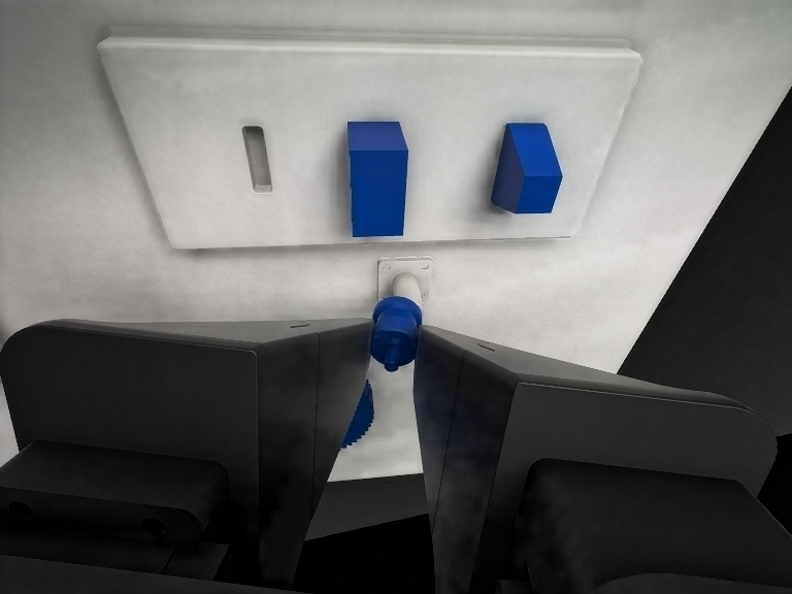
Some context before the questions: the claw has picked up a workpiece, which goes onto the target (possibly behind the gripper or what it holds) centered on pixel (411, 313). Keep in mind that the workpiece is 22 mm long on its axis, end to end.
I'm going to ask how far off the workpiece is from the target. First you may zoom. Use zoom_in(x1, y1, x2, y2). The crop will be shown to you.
zoom_in(320, 270, 470, 420)
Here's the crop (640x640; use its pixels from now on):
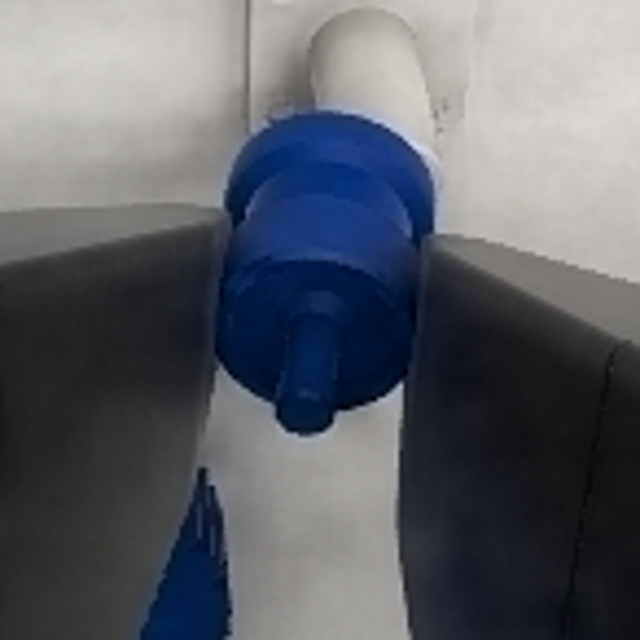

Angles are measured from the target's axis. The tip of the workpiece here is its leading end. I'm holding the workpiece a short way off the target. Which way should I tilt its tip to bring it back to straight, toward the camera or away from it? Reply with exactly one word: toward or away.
toward

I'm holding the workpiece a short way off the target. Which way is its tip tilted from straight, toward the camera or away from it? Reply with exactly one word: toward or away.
away

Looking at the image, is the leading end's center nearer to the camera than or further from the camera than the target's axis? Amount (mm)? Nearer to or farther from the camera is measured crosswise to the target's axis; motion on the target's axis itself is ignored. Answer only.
5.2 mm nearer

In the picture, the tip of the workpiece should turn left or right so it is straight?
left
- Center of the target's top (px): (388, 186)
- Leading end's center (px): (331, 195)
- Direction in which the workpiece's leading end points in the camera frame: [0.08, -0.56, 0.83]
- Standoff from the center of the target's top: 5.0 mm
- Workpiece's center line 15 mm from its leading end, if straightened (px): (360, 365)
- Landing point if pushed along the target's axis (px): (323, 144)
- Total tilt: 14 degrees
